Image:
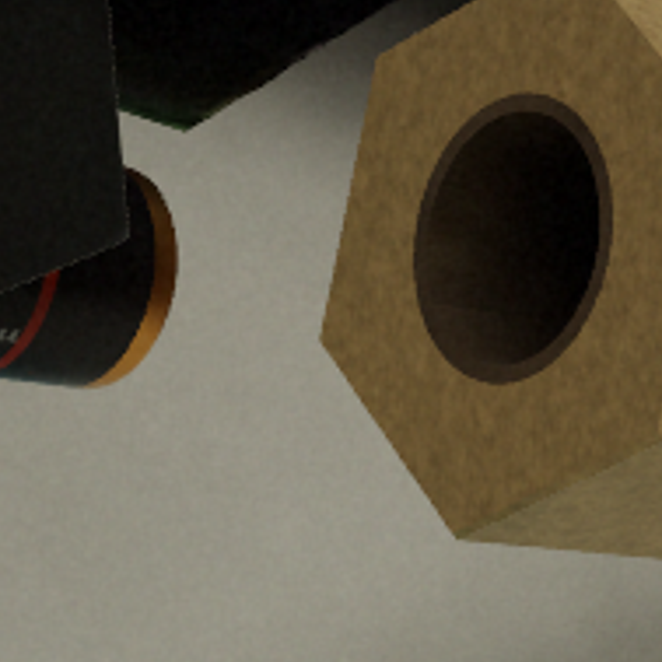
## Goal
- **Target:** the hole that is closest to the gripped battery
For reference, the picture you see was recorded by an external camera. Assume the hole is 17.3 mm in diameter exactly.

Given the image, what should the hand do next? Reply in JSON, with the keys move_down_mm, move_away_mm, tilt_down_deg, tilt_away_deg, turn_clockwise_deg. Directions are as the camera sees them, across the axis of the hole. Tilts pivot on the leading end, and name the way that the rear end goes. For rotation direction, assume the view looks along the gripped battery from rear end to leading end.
{"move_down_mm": -6.4, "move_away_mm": -2.8, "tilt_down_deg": 1, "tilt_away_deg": 0, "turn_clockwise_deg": 0}

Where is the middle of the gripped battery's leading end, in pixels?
(114, 278)

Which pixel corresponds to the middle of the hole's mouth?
(511, 237)

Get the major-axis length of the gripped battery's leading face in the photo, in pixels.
227 px

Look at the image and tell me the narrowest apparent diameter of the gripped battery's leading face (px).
136 px

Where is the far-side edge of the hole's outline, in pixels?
(427, 226)

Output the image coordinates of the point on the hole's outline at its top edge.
(530, 110)

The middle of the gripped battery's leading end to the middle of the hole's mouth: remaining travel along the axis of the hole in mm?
30.1 mm

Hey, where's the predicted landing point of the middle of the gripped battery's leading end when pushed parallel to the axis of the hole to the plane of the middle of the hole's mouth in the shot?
(469, 327)
